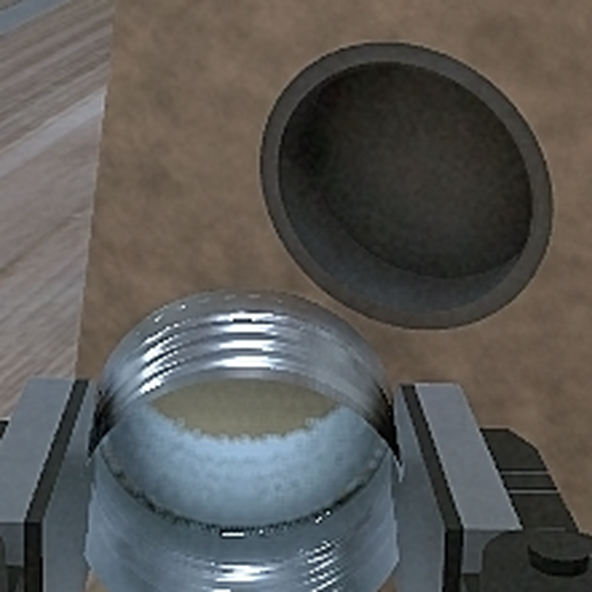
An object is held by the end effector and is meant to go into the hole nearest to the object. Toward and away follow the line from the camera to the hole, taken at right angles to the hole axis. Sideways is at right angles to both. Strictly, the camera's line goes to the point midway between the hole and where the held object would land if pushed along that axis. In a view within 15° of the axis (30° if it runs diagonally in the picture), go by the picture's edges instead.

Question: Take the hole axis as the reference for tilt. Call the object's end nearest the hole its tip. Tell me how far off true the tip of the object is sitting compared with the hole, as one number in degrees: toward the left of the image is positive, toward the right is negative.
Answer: 22.3°
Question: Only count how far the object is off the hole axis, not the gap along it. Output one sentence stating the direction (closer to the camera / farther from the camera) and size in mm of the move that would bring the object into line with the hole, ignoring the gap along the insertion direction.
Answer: Move it 14.4 mm closer to the camera.
